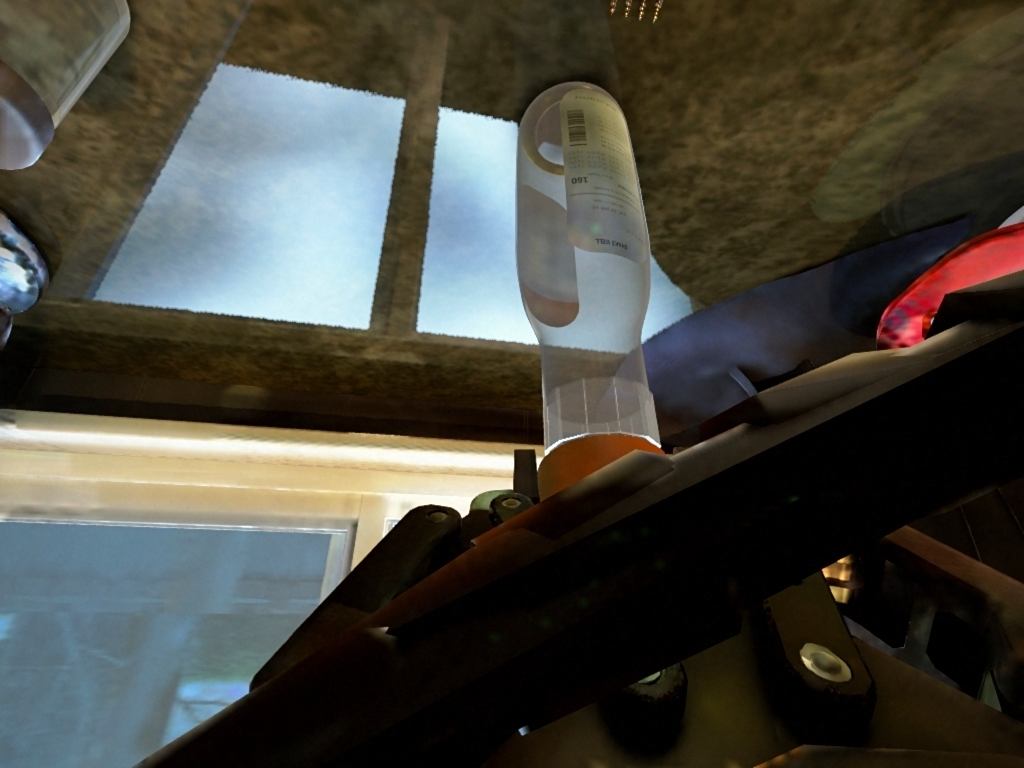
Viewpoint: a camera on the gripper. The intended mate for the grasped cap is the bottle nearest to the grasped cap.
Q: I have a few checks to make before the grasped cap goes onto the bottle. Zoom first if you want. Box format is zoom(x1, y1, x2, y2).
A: zoom(480, 380, 720, 620)
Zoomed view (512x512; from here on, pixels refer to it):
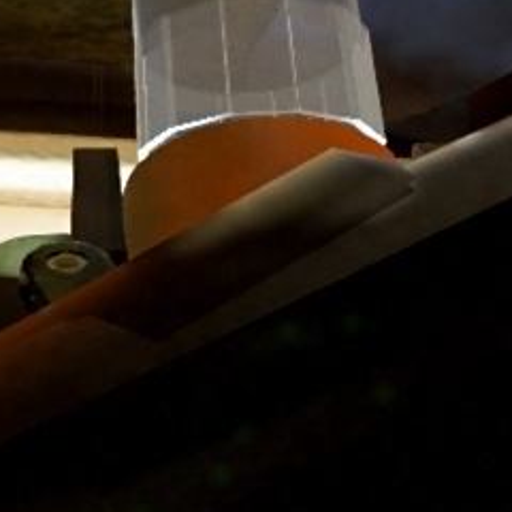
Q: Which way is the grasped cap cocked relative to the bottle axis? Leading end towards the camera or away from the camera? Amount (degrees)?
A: Away, 9.9 deg
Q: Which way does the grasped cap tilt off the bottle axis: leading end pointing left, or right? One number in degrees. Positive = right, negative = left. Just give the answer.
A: -2.0
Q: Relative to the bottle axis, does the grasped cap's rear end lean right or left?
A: Right
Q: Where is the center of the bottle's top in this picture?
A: (258, 157)
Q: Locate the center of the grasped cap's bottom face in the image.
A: (259, 189)
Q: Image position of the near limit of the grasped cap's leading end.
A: (251, 116)
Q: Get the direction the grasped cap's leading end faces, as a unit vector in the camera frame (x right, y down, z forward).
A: [0.00, -0.78, 0.63]
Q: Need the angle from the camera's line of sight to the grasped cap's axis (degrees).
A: 61.8 deg
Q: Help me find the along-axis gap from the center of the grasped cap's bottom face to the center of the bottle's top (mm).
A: 6 mm
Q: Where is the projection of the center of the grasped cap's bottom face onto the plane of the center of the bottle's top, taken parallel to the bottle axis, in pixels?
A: (256, 157)
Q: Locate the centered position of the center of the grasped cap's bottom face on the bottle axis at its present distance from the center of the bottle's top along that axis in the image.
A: (261, 189)
